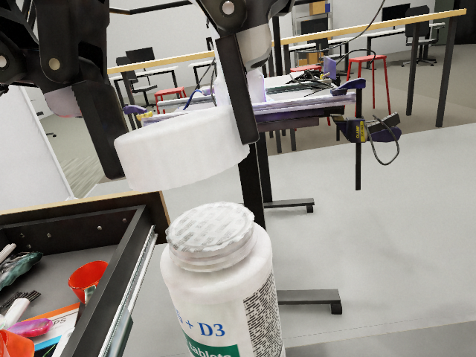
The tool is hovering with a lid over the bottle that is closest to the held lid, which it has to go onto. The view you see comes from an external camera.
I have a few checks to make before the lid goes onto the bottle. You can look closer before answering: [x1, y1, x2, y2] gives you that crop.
[110, 100, 320, 310]
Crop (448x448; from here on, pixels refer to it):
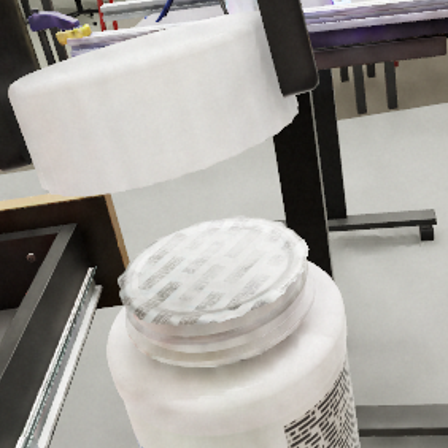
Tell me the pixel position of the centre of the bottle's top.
(212, 261)
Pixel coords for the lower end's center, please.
(172, 140)
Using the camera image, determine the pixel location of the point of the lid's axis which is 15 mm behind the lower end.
(148, 67)
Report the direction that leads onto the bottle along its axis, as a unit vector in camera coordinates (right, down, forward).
[0.15, 0.90, 0.42]
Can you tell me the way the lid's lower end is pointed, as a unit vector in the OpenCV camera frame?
[0.25, 0.92, 0.31]
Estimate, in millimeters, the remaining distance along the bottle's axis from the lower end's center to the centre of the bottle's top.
28 mm
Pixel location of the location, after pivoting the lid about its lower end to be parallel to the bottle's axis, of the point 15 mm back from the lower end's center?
(154, 67)
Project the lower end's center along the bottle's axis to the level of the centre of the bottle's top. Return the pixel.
(200, 258)
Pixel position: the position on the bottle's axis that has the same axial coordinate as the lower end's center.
(184, 142)
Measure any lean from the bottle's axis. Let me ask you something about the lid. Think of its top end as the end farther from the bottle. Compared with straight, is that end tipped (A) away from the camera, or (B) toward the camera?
A
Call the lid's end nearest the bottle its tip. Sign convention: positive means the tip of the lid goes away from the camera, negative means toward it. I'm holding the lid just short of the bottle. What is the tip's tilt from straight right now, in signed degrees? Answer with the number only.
-7
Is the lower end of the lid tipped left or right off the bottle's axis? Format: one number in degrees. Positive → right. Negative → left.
5
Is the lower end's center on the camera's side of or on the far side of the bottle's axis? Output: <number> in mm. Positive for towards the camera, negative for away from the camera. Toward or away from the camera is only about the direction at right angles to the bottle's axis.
-2
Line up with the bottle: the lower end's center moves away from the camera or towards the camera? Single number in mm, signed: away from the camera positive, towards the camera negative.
-2
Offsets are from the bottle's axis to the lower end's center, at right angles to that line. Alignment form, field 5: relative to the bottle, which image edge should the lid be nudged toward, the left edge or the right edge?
Right edge
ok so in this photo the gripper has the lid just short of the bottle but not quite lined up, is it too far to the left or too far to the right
too far to the left
